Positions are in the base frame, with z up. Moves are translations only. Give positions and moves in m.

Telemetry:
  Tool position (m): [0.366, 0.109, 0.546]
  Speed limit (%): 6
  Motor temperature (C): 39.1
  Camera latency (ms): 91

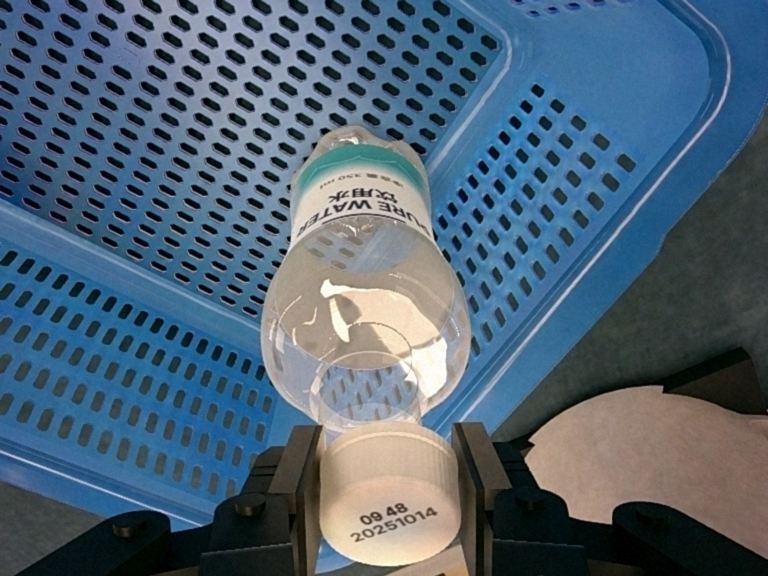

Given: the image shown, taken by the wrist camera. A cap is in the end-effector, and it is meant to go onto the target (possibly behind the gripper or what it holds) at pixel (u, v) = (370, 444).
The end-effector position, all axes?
[0.366, 0.109, 0.546]
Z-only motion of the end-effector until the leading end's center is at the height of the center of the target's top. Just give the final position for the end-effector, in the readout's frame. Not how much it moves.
[0.366, 0.109, 0.538]
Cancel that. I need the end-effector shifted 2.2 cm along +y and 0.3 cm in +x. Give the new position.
[0.369, 0.131, 0.546]
